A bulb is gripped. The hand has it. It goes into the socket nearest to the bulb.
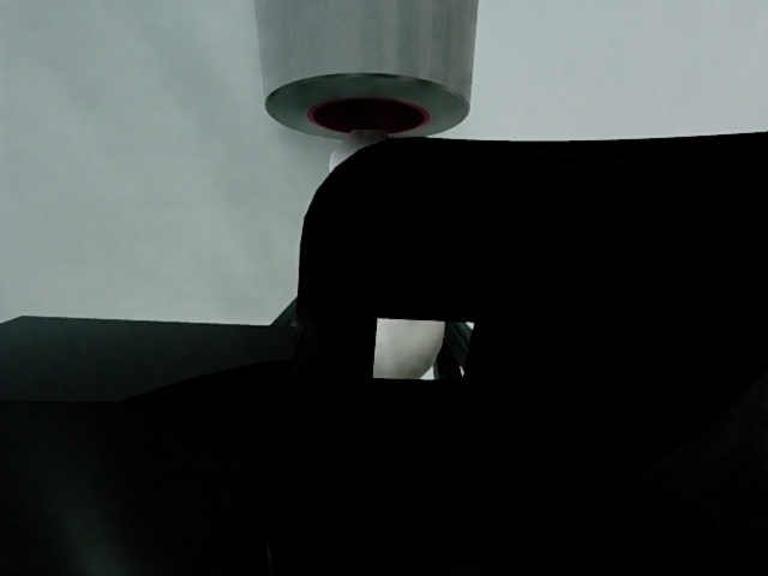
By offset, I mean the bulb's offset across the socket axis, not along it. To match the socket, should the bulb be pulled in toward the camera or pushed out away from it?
Pushed out

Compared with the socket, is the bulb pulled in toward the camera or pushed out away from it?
Pulled in

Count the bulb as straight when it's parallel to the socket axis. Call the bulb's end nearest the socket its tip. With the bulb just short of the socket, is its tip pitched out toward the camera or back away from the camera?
Out toward the camera

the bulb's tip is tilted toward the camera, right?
yes

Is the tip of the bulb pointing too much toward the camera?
Yes
